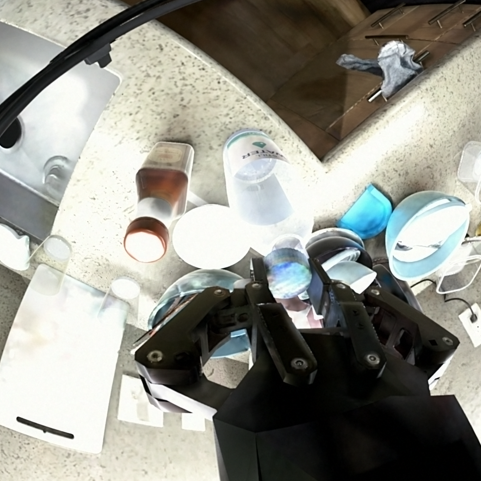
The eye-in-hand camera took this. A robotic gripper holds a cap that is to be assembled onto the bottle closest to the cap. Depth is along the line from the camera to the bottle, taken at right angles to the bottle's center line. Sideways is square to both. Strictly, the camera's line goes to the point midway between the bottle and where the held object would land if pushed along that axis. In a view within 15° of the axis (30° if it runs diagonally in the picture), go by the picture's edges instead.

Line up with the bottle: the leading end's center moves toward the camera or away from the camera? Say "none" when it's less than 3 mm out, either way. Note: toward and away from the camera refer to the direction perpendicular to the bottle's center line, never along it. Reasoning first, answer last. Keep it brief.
Leading end at (284, 267), bottle at (291, 261)
Gap along the axis ≈ 16.7 mm
Pushed straight on, it lands at (278, 251)
Its miss has a component of 14.0 px toward the camera
Scale that way ≈ 0.97 px/mm
Offset = 14.0 / 0.97 = 14.4 mm
Answer: away
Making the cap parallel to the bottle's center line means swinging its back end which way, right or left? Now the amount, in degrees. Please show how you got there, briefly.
Leading end at (284, 267)
10 mm back along its center line: (286, 277)
If it were straight, that would be at (287, 278)
The difference has a component of 1.0 px left
At about 1.55 px/mm, that's 1.0 / 1.55 = 0.6 mm
Its back end leans asin(0.6 / 10) = 3° that way, so its leading end points right
Answer: 3° right
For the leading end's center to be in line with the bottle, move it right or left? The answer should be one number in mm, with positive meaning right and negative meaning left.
+6.3
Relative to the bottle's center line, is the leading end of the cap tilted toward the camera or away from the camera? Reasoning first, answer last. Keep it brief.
Leading end at (284, 267)
10 mm back along its center line: (286, 277)
If it were straight, that would be at (287, 278)
The difference has a component of 1.0 px toward the camera
At about 1.02 px/mm, that's 1.0 / 1.02 = 1.0 mm
Its back end leans asin(1.0 / 10) = 6° that way, so its leading end points away from the camera
Answer: away
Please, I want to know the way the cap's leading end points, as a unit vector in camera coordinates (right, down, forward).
[0.01, -0.66, 0.75]
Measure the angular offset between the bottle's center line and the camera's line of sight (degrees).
46
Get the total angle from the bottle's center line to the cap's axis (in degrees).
7
